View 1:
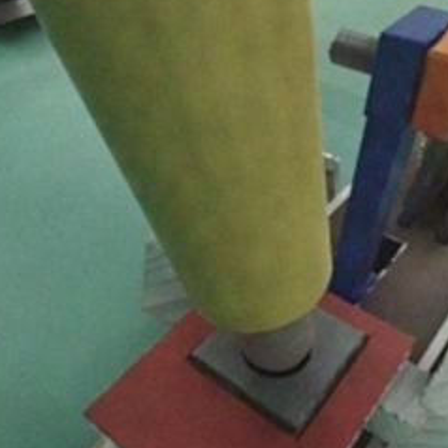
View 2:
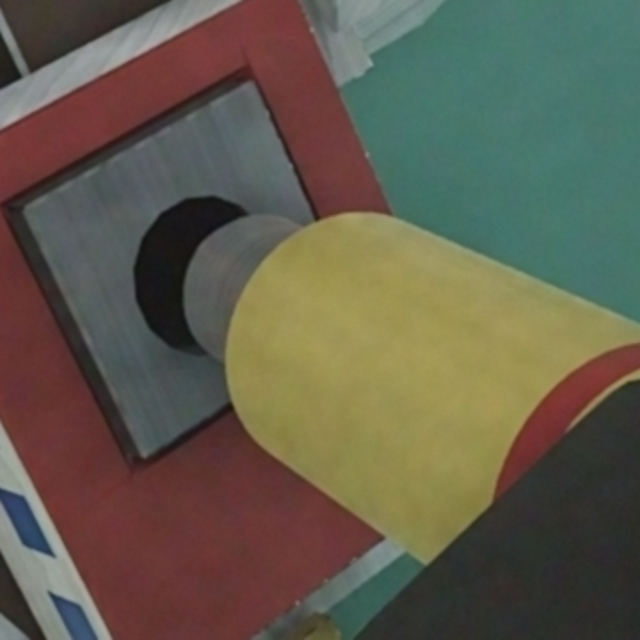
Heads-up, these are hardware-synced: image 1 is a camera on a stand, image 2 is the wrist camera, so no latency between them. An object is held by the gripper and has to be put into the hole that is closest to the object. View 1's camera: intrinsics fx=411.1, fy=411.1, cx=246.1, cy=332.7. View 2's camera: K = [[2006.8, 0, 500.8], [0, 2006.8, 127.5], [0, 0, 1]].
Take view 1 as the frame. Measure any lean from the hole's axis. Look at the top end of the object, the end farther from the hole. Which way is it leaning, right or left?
Left
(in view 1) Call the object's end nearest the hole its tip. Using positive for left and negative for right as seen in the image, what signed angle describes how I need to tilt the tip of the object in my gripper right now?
11°
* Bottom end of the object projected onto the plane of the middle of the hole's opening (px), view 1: [278, 354]
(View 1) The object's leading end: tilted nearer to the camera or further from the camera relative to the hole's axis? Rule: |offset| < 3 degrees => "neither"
neither
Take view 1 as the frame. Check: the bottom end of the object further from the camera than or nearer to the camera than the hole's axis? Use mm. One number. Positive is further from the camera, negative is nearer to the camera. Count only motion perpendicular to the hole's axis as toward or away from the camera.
-2
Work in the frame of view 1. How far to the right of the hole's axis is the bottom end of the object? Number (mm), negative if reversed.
0
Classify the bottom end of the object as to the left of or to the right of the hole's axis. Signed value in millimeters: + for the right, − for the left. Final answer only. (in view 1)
0
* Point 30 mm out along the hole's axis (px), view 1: [284, 234]
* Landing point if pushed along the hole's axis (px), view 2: [223, 280]
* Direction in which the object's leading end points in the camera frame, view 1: [0.22, 0.54, 0.81]
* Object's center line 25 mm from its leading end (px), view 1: [252, 255]
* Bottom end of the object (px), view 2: [242, 282]
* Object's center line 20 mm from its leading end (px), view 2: [341, 338]
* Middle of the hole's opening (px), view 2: [205, 275]
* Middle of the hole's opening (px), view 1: [276, 346]
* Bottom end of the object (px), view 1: [278, 344]
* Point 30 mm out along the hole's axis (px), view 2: [381, 292]
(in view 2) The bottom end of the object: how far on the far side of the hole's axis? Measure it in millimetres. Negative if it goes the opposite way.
2
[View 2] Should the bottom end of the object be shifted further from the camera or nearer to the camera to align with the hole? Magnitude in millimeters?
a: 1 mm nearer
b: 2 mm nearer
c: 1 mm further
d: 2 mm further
b
